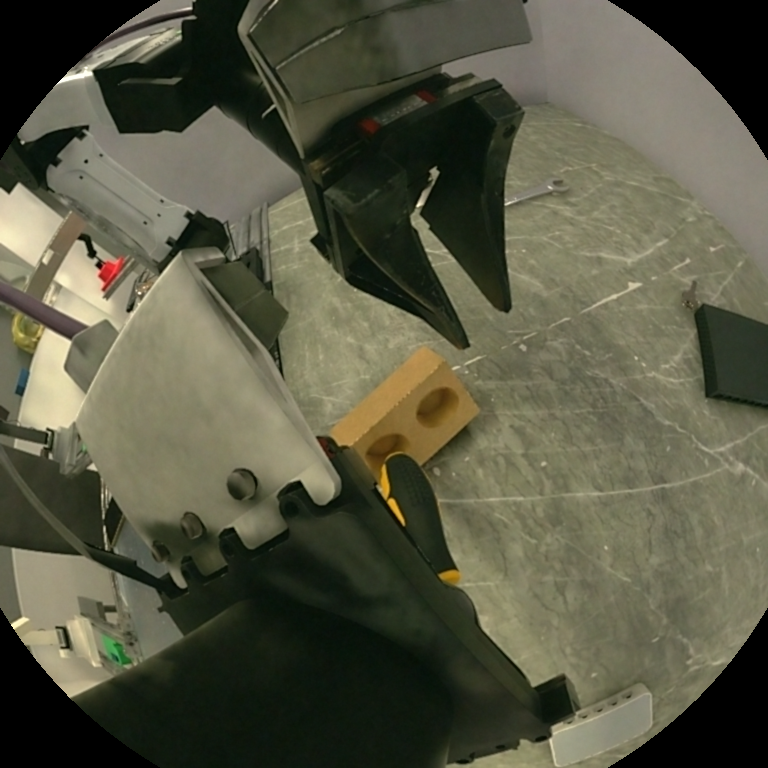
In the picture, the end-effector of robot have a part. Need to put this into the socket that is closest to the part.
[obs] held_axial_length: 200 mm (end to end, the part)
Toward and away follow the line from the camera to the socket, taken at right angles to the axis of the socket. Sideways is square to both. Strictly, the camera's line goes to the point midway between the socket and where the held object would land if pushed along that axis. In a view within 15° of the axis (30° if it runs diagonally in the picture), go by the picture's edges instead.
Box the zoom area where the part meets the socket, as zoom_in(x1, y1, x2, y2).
zoom_in(250, 410, 470, 630)
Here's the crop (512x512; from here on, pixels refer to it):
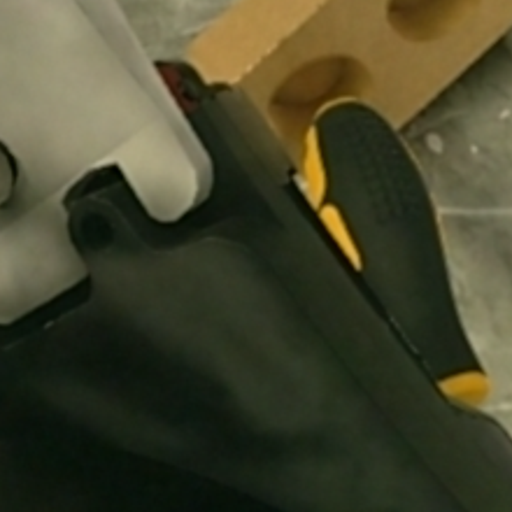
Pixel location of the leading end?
(338, 116)
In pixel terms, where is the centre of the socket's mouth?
(321, 99)
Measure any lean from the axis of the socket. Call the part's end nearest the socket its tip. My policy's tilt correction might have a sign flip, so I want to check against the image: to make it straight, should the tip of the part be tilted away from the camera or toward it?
The tip should be tilted away from the camera.
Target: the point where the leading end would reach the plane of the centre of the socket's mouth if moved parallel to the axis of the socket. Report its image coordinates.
(328, 99)
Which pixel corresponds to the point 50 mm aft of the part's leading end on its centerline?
(387, 241)
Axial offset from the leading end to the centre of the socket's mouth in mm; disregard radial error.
9.5 mm
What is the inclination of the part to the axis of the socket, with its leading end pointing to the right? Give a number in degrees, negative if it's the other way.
8
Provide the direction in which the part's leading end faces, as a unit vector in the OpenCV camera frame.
[-0.23, -0.49, 0.84]
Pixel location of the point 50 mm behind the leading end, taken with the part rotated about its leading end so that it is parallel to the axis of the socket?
(408, 224)
